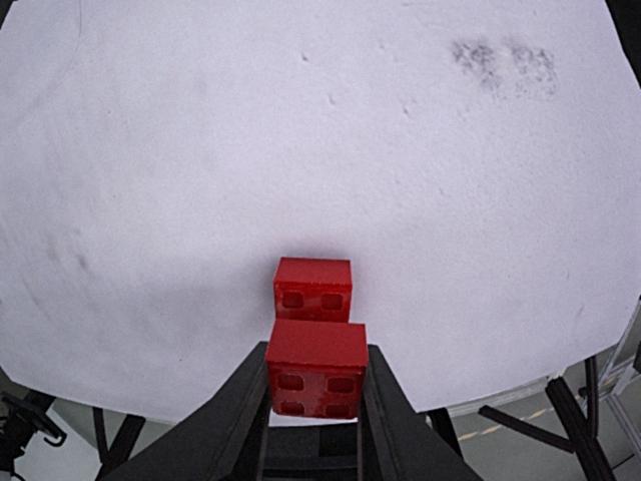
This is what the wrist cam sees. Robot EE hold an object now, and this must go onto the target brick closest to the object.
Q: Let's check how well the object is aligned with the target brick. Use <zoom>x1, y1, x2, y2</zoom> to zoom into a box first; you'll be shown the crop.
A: <zoom>210, 260, 400, 450</zoom>
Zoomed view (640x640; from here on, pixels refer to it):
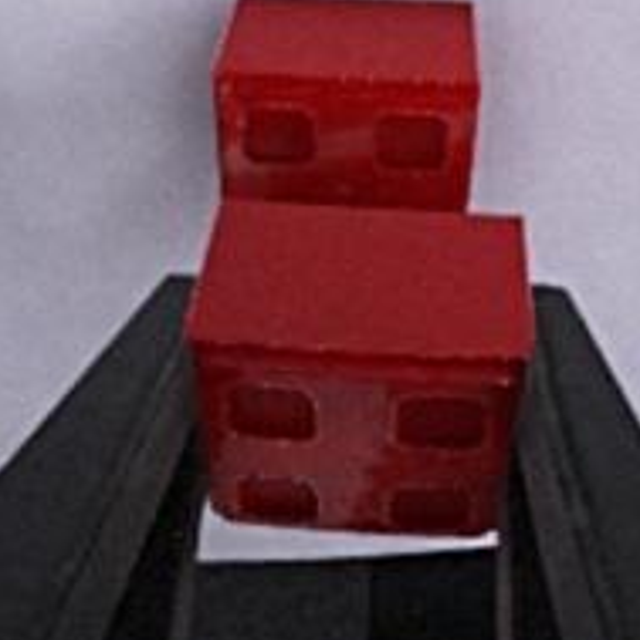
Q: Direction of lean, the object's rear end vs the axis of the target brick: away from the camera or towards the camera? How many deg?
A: away, 1 deg
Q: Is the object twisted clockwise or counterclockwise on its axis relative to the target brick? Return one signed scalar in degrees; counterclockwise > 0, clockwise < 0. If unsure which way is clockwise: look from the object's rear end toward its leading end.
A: 0
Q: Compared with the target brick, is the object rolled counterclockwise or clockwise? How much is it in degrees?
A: 0 deg
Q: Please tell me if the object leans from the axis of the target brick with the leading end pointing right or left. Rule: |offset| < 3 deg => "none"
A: none
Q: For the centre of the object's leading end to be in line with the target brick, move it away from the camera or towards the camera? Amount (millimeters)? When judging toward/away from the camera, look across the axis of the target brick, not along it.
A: towards, 3 mm
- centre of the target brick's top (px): (342, 191)
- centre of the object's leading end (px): (367, 309)
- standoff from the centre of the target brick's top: 17 mm
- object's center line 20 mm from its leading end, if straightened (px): (358, 456)
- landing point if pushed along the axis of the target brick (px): (374, 212)
